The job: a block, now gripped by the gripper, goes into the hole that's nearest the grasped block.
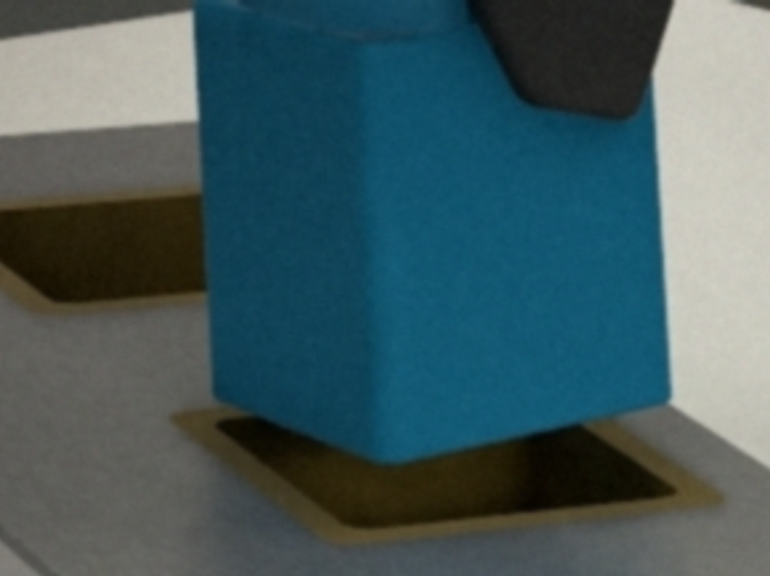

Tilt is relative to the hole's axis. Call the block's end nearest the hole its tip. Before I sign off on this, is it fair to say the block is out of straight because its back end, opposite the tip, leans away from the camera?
Yes

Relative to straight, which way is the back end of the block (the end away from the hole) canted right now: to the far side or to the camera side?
Far side

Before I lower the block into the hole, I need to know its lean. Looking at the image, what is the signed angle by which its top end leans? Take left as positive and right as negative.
5°

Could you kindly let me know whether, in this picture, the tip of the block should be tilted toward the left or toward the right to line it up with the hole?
The tip should be tilted toward the left.
